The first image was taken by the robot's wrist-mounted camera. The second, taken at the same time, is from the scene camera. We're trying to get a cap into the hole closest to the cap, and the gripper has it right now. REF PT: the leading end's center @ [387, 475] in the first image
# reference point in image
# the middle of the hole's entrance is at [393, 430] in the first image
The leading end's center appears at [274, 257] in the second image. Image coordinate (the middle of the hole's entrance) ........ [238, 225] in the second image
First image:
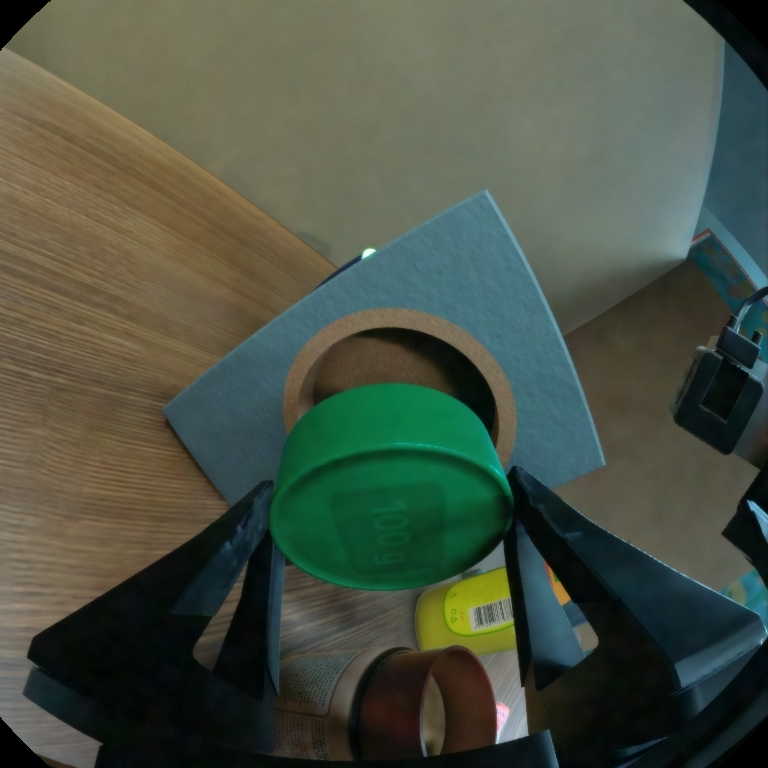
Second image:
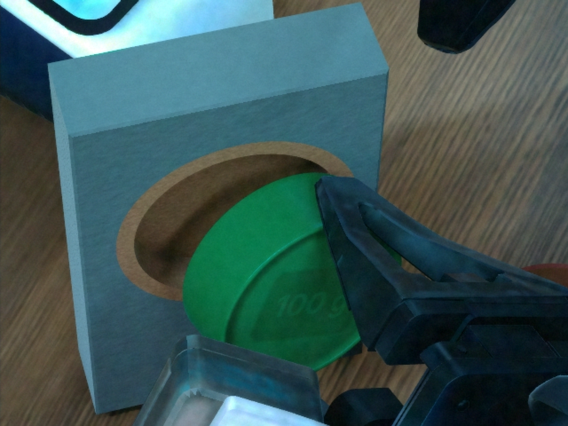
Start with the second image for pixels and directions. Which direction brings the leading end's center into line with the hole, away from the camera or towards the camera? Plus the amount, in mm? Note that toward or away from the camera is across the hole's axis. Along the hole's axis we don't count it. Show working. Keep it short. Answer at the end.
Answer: The second image: leading end at [274, 257], hole at [238, 225]
The first image: leading end at [387, 475], hole at [393, 430]
Let g be the gap along the axis, d the offset away from the second image's camera, and s the offset to the right in the second image
s ≈ 7.4 mm
In the second image it looks 13.3 mm out along the axis: 0.81 g + 0.58 d = 13.3
In the first image it looks 3.2 mm across the axis (right is positive): -0.5 d + 0.87 s = 3.2
Solving: g = 11.8 mm, d = 6.5 mm
Final answer: Towards, 6.5 mm
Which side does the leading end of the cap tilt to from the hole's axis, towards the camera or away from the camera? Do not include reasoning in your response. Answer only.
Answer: Away
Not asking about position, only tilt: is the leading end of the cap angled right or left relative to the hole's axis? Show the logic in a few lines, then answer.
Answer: Leading end at [274, 257]
20 mm back along its center line: [307, 296]
If it were straight, that would be at [292, 307]
The difference has a component of 17.8 px right
At about 3.21 px/mm, that's 17.8 / 3.21 = 5.5 mm
Its tail end leans asin(5.5 / 20) = 16° that way, so its leading end points left
Final answer: Left
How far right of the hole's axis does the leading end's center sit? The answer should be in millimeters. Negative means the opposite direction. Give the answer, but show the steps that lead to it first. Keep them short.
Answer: Leading end at [274, 257], hole at [238, 225]
Gap along the axis ≈ 11.8 mm
Pushed straight in, it lands at [264, 228]
Its miss has a component of 23.2 px right
Scale that way ≈ 3.13 px/mm
Offset = 23.2 / 3.13 = 7.4 mm
Final answer: 7.4
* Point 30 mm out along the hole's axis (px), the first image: [373, 485]
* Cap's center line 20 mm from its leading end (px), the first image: [392, 526]
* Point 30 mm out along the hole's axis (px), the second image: [264, 299]
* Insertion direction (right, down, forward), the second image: [-0.28, -0.76, 0.58]
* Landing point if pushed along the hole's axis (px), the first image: [394, 455]
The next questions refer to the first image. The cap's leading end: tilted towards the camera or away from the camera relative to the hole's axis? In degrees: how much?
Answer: Towards, 5°
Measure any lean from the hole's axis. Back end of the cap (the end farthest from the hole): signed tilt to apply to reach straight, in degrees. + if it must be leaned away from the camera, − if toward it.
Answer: -5°
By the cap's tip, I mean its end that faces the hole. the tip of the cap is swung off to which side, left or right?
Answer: left
